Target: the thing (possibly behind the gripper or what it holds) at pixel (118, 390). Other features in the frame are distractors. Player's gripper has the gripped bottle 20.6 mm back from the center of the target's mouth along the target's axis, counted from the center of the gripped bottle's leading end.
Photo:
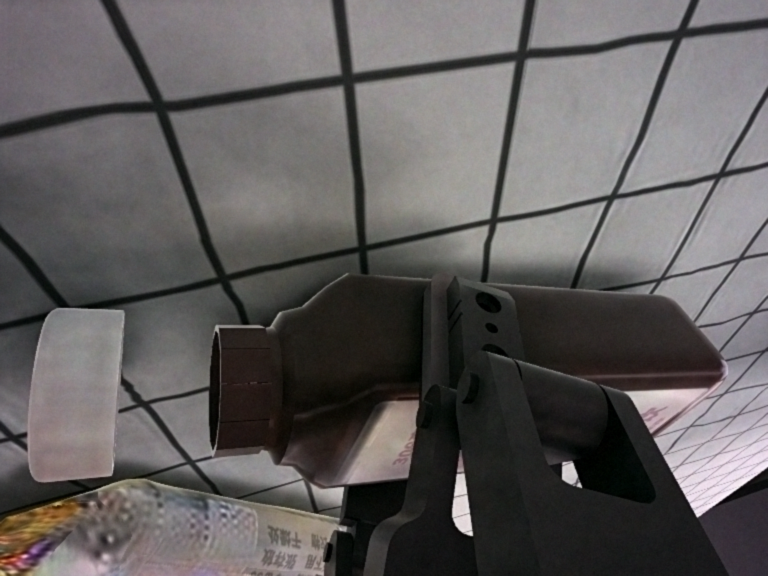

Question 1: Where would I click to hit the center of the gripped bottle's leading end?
(213, 389)

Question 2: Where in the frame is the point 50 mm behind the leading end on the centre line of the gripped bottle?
(398, 384)

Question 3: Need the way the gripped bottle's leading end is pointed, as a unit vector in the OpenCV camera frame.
[-0.92, -0.05, -0.40]

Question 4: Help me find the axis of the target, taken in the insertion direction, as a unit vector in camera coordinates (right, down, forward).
[-0.89, -0.06, -0.45]

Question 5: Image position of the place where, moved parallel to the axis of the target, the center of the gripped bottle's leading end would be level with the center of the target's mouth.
(118, 391)

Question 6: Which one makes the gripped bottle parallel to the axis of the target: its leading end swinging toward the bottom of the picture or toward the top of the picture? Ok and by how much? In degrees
0 deg

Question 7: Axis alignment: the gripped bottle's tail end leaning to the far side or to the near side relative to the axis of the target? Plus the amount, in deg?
Near side, 3 deg
